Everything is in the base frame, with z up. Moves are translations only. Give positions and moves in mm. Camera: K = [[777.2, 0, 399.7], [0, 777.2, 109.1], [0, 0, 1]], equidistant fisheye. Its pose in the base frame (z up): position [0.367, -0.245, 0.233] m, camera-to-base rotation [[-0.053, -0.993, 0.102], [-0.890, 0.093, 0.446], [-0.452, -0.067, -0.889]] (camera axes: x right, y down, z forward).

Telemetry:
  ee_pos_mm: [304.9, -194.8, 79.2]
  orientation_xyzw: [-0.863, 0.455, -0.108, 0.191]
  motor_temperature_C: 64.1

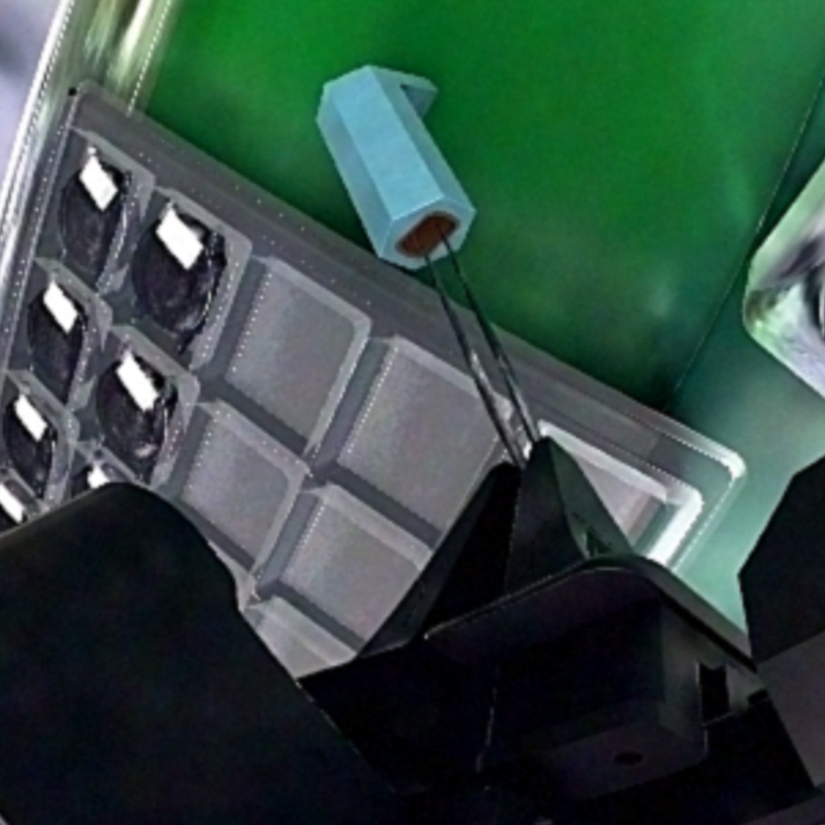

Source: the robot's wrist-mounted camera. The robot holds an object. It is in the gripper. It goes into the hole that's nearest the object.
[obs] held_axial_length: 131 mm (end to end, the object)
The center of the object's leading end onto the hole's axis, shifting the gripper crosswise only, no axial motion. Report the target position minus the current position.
[-2.6, 0.9, -3.1]
